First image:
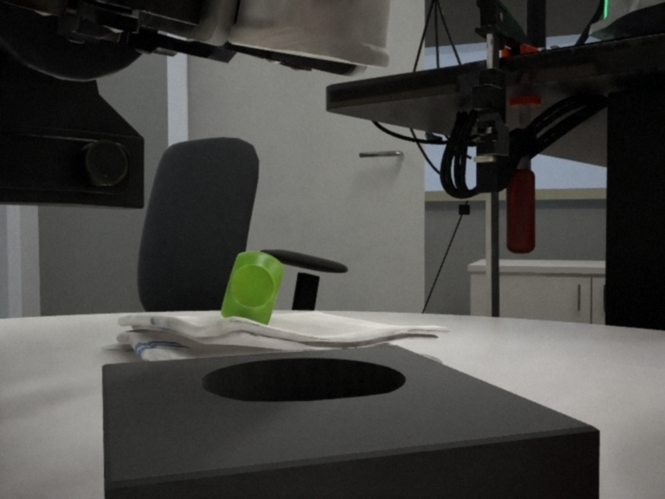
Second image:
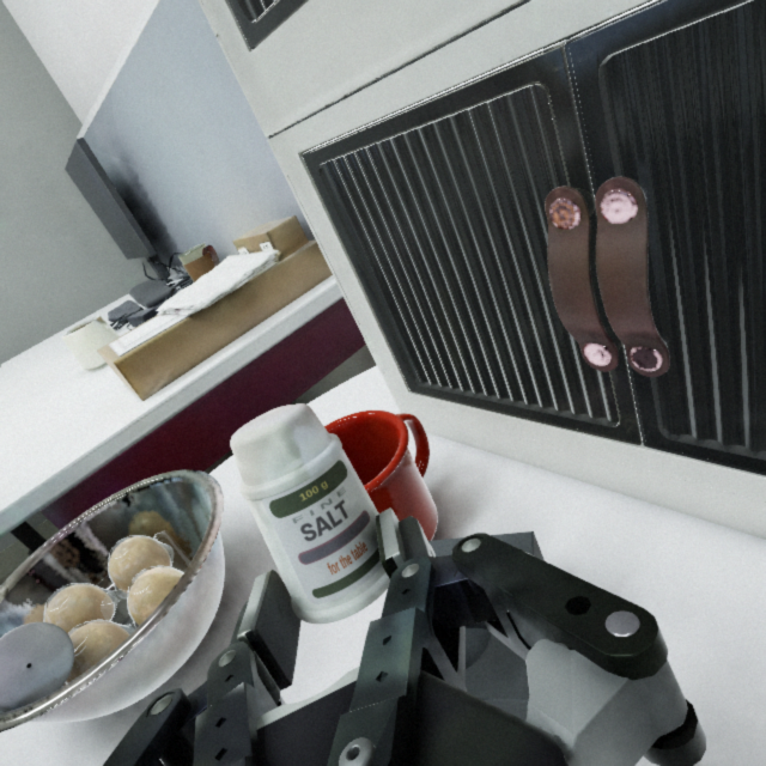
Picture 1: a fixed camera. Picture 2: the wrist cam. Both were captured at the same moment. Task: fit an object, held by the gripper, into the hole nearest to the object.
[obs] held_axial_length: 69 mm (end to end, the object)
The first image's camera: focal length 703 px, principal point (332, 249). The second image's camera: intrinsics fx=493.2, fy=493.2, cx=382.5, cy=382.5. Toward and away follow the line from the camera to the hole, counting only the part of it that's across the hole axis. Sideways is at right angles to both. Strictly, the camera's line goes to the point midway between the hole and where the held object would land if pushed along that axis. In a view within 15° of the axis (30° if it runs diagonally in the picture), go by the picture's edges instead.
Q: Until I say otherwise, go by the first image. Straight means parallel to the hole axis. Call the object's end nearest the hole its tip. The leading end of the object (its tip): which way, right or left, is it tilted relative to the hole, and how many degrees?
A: Left, 9°
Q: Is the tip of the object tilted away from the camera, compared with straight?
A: Yes
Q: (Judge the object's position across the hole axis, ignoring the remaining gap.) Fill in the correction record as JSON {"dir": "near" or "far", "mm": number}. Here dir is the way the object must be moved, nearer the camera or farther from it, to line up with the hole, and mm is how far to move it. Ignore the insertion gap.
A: {"dir": "near", "mm": 27.7}
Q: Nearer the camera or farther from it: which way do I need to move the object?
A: Nearer the camera.
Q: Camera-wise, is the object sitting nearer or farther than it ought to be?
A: farther
